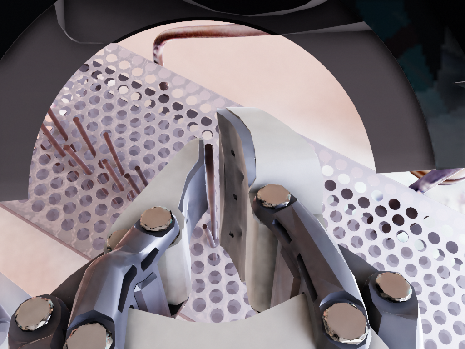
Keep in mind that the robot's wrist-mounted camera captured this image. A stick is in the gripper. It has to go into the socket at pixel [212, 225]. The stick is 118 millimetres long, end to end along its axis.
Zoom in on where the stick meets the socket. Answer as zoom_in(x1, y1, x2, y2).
zoom_in(170, 200, 270, 300)
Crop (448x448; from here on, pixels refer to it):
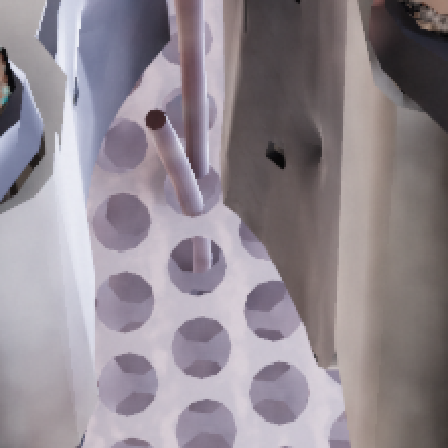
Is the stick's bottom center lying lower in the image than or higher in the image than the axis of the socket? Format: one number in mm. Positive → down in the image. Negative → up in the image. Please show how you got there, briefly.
Bottom at (197, 167), socket at (188, 112)
Gap along the axis ≈ 4.1 mm
Pushed straight in, it lands at (197, 174)
Its miss has a component of 62.2 px down in the image
Scale that way ≈ 7.0 px/mm
Offset = 62.2 / 7.0 = 8.9 mm
Final answer: 8.9
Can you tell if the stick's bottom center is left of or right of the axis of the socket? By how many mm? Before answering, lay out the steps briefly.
Bottom at (197, 167), socket at (188, 112)
Gap along the axis ≈ 4.1 mm
Pushed straight in, it lands at (197, 174)
Its miss has a component of 10.5 px right
Scale that way ≈ 7.14 px/mm
Offset = 10.5 / 7.14 = 1.5 mm
Final answer: Right, 1.5 mm
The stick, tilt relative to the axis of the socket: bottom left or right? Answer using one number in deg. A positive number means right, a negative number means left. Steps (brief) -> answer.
Bottom at (197, 167)
50 mm back along its center line: (190, 51)
If it were straight, that would be at (193, 54)
The difference has a component of 2.8 px left
At about 9.06 px/mm, that's 2.8 / 9.06 = 0.3 mm
Its rear end leans asin(0.3 / 50) = 0° that way
Final answer: 0
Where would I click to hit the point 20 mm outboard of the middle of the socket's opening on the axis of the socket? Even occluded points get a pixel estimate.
(186, 69)
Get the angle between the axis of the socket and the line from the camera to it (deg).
16°
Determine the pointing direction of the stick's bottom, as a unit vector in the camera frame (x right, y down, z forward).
[-0.03, 0.40, 0.91]
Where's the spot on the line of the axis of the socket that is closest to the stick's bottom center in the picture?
(188, 104)
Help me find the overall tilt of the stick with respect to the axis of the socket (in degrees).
1°
